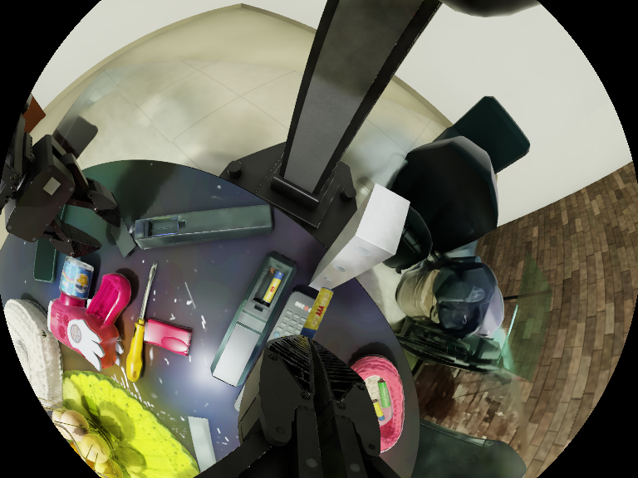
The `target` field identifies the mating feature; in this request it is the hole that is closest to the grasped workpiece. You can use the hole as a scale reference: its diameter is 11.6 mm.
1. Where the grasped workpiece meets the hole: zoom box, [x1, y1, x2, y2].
[270, 230, 370, 330]
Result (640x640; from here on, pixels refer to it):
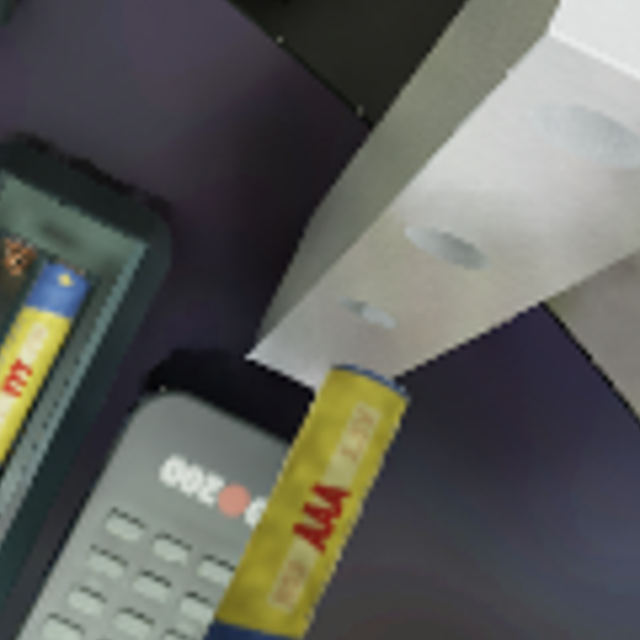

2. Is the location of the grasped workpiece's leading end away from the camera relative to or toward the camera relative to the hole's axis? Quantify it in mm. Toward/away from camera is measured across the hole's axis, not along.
Unclear from this view: probably between 2.0 mm toward and 8.0 mm away. I'd look again from closer, or from another side.

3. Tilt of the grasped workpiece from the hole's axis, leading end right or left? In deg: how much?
0°

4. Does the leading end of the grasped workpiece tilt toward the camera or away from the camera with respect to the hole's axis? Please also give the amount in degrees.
Away, 2°
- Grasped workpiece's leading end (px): [371, 378]
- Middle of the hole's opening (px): [448, 248]
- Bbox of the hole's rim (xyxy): [405, 226, 491, 269]
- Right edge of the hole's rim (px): [491, 266]
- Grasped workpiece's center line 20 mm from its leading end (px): [303, 528]
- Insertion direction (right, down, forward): [0.41, -0.84, 0.36]
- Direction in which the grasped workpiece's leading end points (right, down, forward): [0.41, -0.83, 0.39]
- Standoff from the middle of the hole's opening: 19.1 mm
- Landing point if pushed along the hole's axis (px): [432, 240]
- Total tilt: 2°
